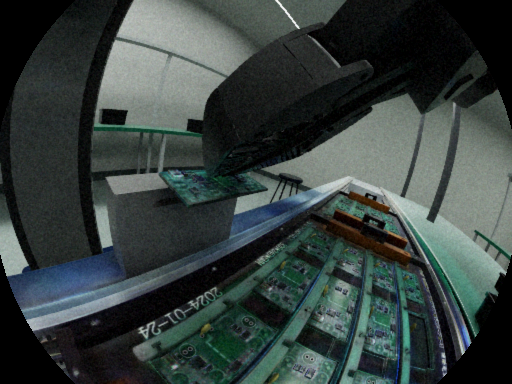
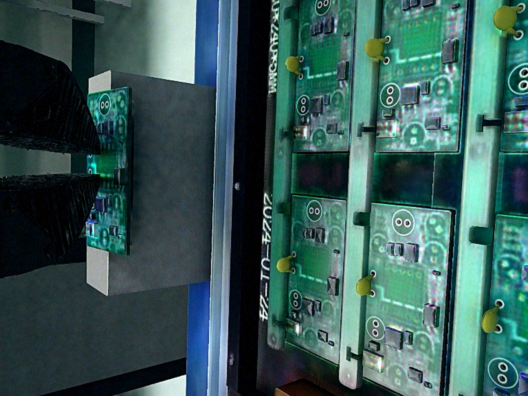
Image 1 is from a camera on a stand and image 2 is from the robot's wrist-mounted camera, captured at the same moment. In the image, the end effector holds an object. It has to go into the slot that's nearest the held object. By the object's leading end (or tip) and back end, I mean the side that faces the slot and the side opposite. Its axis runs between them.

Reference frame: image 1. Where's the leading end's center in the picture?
(204, 169)

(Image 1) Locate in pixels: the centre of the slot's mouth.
(197, 196)

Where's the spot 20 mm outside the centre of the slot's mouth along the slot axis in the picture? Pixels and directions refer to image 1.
(216, 208)

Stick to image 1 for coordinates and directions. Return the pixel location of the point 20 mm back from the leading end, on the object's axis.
(224, 184)

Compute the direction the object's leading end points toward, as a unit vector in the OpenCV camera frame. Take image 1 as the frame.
[-0.75, -0.51, 0.43]

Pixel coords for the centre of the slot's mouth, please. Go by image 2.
(128, 173)

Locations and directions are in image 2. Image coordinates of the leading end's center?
(86, 170)

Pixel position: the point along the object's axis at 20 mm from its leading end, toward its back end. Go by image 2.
(110, 171)

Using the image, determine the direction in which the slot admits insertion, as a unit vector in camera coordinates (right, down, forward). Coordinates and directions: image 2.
[-0.63, -0.07, 0.78]

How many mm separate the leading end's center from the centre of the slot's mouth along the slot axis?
2 mm

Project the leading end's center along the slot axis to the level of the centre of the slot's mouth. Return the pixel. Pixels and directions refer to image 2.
(85, 170)

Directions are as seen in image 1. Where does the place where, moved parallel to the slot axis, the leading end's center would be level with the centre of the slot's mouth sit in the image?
(202, 168)

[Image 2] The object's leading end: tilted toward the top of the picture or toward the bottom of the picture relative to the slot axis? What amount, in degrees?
1° down

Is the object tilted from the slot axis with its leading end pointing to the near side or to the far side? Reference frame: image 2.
Near side

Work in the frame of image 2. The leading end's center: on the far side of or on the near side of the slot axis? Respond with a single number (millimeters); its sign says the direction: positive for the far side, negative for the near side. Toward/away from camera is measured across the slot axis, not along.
-20

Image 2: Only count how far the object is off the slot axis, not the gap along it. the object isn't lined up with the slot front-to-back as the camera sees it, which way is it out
forward, toward the camera
